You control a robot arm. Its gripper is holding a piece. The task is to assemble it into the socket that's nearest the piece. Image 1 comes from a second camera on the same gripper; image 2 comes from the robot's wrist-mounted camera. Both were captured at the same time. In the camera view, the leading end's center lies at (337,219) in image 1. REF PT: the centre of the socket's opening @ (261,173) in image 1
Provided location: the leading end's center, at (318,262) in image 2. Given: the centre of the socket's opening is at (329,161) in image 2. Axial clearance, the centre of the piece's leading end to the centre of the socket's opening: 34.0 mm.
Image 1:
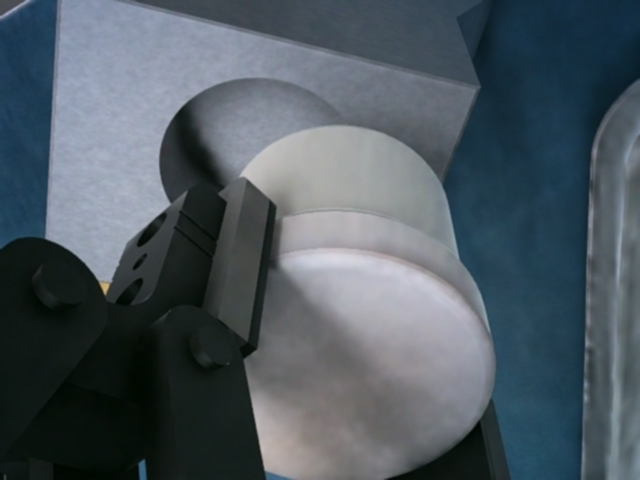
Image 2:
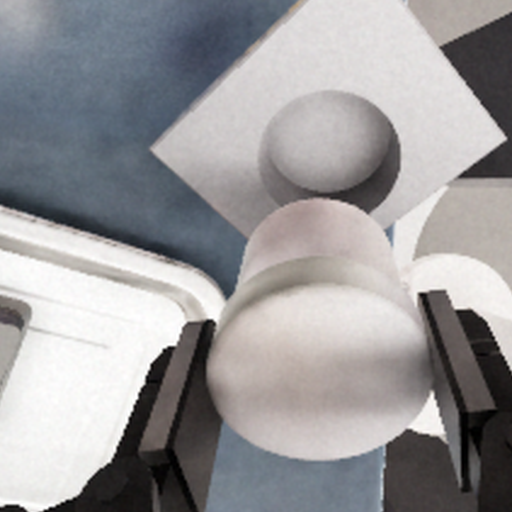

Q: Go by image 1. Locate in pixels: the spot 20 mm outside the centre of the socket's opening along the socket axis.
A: (254,215)

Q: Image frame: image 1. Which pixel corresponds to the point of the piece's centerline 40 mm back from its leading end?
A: (335,345)

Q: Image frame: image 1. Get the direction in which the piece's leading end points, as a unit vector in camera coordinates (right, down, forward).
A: [0.03, -0.57, 0.82]

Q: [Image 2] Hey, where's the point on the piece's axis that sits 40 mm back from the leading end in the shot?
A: (320,353)

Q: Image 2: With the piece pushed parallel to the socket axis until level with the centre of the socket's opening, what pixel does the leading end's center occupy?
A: (318,212)

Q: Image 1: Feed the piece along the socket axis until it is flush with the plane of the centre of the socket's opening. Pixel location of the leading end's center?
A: (338,145)

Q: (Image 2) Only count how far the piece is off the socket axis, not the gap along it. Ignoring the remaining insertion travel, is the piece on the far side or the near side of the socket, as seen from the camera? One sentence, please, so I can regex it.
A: It is on the far side.

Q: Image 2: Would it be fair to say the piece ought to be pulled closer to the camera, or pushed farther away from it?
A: pulled

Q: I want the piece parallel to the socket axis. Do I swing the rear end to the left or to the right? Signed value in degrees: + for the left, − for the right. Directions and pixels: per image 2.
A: 0

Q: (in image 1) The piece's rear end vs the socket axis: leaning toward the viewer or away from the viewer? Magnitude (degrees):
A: 0°
